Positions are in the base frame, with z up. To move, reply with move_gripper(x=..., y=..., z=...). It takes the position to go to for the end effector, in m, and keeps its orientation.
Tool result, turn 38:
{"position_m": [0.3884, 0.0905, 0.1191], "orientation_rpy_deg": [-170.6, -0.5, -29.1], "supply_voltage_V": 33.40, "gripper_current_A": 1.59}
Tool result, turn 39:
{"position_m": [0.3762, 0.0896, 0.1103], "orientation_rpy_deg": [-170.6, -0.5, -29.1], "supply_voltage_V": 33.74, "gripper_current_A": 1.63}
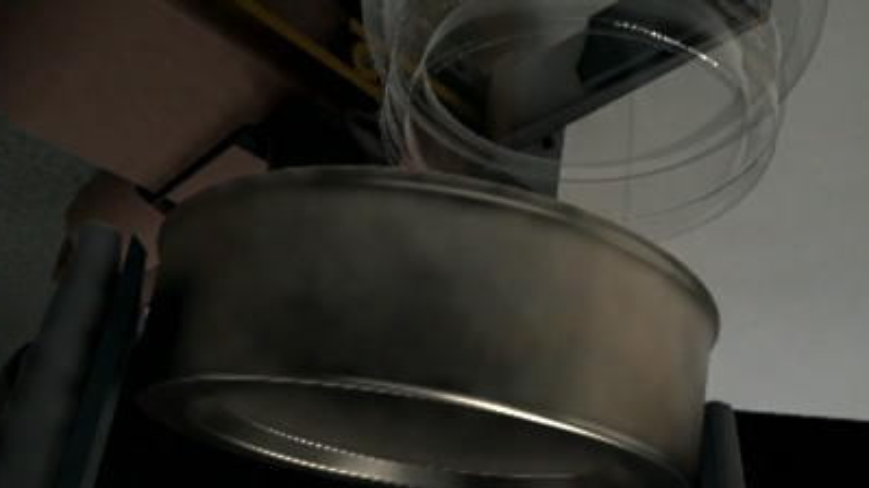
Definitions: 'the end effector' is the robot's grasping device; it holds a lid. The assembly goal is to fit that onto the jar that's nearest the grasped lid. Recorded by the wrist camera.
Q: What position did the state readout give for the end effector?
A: [0.3762, 0.0896, 0.1103]
